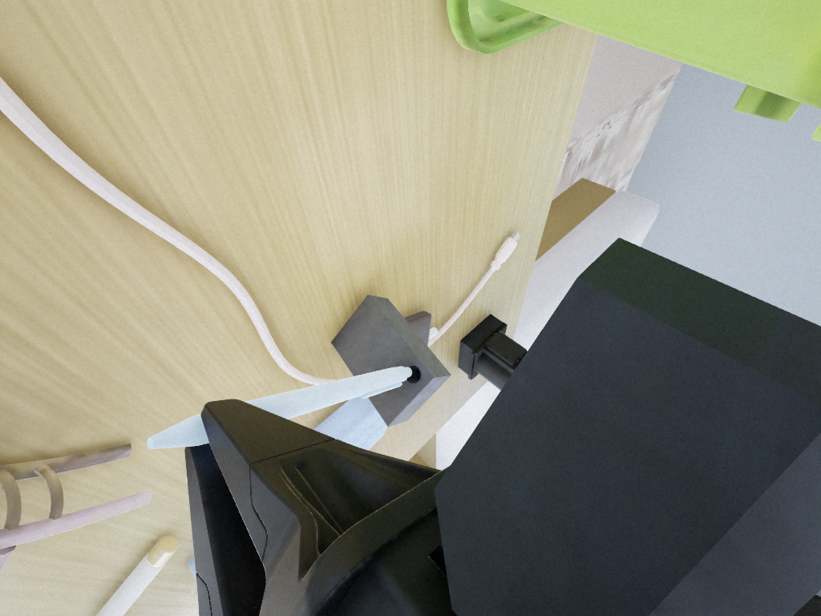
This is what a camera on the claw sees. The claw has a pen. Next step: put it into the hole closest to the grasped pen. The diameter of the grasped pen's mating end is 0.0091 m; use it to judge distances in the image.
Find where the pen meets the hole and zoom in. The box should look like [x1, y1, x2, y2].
[350, 320, 450, 420]
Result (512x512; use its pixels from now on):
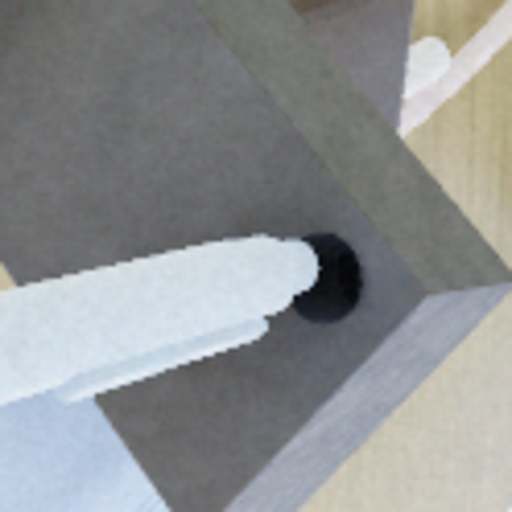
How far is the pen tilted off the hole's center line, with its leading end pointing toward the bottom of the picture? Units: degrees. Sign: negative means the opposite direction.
-4
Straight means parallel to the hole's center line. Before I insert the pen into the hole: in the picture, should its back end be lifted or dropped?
Lifted
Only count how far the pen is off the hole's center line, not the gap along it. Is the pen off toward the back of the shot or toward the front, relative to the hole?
Toward the back
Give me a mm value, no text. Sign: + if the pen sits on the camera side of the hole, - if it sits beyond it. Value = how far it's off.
-2.7
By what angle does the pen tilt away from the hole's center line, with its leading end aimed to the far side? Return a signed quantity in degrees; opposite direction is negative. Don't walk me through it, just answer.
5
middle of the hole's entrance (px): (322, 278)
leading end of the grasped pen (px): (294, 266)
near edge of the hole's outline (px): (361, 273)
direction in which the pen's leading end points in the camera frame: [0.45, 0.03, 0.89]
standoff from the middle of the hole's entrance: 1.5 mm
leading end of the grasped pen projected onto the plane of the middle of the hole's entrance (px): (301, 265)
